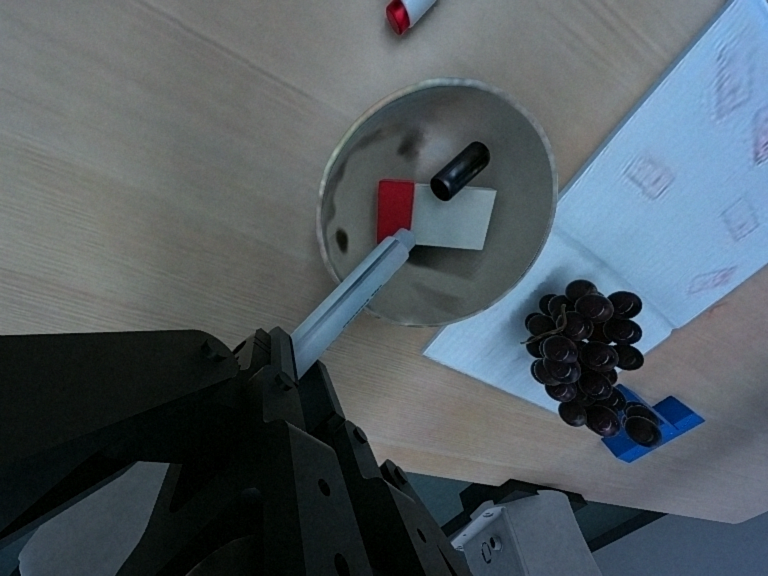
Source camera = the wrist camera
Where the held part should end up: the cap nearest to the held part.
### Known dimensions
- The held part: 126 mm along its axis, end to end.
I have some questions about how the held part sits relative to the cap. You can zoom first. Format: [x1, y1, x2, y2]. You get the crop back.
[330, 130, 500, 300]
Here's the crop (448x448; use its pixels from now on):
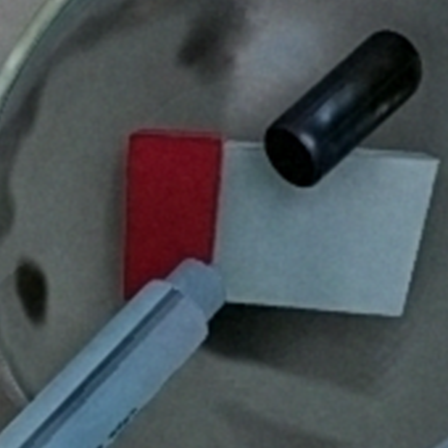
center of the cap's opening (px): (289, 158)
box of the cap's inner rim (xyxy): [265, 130, 313, 185]
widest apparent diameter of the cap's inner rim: 65 px
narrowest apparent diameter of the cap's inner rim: 36 px
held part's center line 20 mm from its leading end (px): (155, 333)
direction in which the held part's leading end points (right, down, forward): [0.63, -0.71, 0.32]

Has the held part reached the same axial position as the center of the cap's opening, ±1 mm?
no
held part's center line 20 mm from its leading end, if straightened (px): (145, 333)
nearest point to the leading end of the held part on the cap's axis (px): (199, 240)
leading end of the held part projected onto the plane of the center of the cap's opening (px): (307, 184)

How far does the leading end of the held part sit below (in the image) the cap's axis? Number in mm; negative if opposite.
6.2

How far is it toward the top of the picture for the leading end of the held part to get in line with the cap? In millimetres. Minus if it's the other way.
6.2

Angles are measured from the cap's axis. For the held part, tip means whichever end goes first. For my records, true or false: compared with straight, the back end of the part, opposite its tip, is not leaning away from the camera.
True

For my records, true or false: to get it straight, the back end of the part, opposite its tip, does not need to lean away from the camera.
False
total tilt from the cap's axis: 12°
